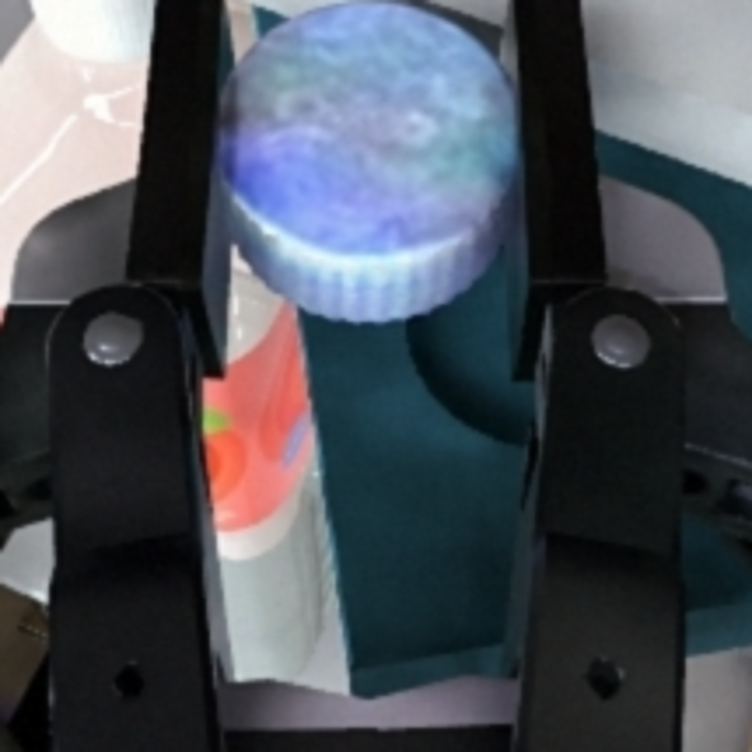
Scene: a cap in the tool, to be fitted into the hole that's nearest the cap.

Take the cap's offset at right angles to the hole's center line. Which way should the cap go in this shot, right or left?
It should go right.

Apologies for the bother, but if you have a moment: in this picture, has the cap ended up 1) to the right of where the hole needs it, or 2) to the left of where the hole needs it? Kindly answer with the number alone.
2

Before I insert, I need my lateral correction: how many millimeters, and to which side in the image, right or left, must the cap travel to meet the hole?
21.4 mm, right

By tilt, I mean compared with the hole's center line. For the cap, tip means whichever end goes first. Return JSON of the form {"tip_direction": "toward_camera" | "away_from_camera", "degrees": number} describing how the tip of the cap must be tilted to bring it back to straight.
{"tip_direction": "toward_camera", "degrees": 7}

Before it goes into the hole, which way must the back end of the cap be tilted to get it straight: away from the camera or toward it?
The back end must be tilted 7° away from the camera.

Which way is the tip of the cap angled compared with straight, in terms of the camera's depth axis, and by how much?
Away from the camera, 7°

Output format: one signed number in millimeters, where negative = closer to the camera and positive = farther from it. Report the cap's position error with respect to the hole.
1.6

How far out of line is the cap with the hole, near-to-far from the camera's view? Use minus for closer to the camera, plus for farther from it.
+1.6 mm

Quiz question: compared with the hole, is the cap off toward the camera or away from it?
Away from it
